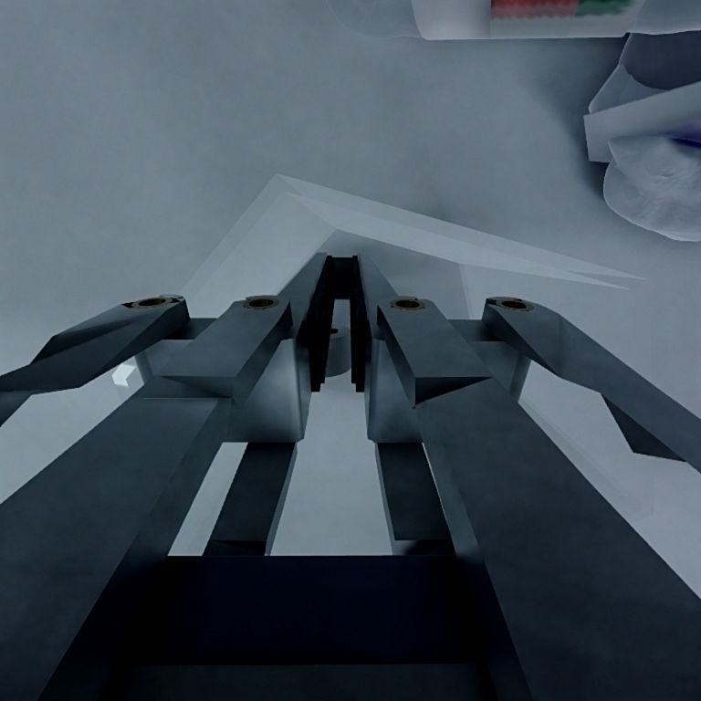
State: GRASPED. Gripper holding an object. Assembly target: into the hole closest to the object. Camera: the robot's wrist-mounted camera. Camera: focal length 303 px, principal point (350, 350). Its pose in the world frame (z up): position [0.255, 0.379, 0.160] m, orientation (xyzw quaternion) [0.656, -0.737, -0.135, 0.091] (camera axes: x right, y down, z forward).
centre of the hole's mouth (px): (320, 331)
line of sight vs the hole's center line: 75.2 degrees
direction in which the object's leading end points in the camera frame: [0.00, 0.99, 0.14]
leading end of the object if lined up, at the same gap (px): (319, 303)
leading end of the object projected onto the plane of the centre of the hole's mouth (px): (342, 326)
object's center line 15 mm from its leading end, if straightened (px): (342, 266)
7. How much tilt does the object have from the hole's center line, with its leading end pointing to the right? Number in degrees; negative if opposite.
-1.1
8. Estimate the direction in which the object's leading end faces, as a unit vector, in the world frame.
[-0.98, 0.11, 0.19]
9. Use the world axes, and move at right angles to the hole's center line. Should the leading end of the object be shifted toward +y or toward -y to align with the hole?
+y
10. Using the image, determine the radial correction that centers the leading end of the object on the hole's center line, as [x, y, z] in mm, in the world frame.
[1.1, 9.4, 8.3]
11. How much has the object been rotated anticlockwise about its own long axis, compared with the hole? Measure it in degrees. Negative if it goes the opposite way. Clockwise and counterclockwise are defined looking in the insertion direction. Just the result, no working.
2.3
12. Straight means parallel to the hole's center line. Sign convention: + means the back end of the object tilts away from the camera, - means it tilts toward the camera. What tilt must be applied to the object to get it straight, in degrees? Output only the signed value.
-10.7
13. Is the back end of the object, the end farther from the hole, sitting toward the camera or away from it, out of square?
Away from it
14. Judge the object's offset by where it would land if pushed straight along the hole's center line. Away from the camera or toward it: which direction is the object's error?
Away from the camera.
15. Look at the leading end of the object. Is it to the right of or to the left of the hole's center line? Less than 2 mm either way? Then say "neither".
right
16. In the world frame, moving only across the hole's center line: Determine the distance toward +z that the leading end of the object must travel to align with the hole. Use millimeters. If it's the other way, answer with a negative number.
8.3
